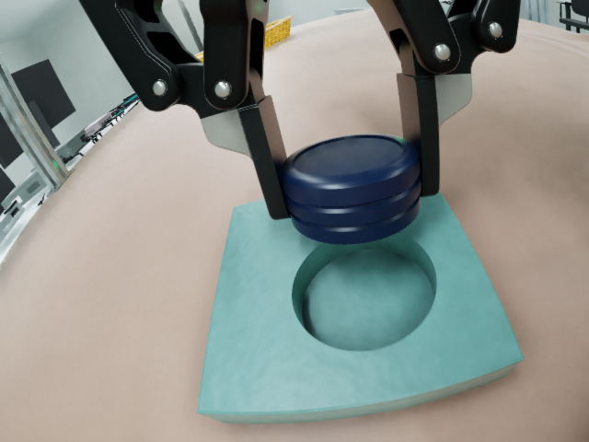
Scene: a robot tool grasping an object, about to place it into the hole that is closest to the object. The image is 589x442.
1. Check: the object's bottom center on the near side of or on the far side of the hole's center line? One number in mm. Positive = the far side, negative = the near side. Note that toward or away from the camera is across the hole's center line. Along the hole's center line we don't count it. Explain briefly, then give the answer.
Bottom at (355, 206), hole at (362, 281)
Gap along the axis ≈ 10.4 mm
Pushed straight in, it lands at (359, 227)
Its miss has a component of 53.4 px to the far side
Scale that way ≈ 2.22 px/mm
Offset = 53.4 / 2.22 = 24.1 mm
=> +24.1

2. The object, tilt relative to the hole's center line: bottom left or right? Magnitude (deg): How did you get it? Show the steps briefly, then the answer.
Bottom at (355, 206)
20 mm back along its center line: (347, 151)
If it were straight, that would be at (344, 157)
The difference has a component of 4.6 px right
At about 3.2 px/mm, that's 4.6 / 3.2 = 1.4 mm
Its tail end leans asin(1.4 / 20) = 4° that way, so its bottom points left
=> left, 4°

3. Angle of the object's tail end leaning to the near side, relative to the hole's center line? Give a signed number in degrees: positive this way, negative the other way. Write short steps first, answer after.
Bottom at (355, 206)
20 mm back along its center line: (347, 151)
If it were straight, that would be at (344, 157)
The difference has a component of 5.9 px to the far side
At about 1.61 px/mm, that's 5.9 / 1.61 = 3.7 mm
Its tail end leans asin(3.7 / 20) = 11° that way, so its bottom points to the near side
=> -11

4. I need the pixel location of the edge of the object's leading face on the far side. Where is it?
(347, 180)

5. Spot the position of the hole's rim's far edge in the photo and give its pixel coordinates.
(352, 230)

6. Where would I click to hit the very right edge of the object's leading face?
(417, 196)

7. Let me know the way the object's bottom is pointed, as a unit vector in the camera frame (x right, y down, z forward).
[0.22, 0.84, 0.50]
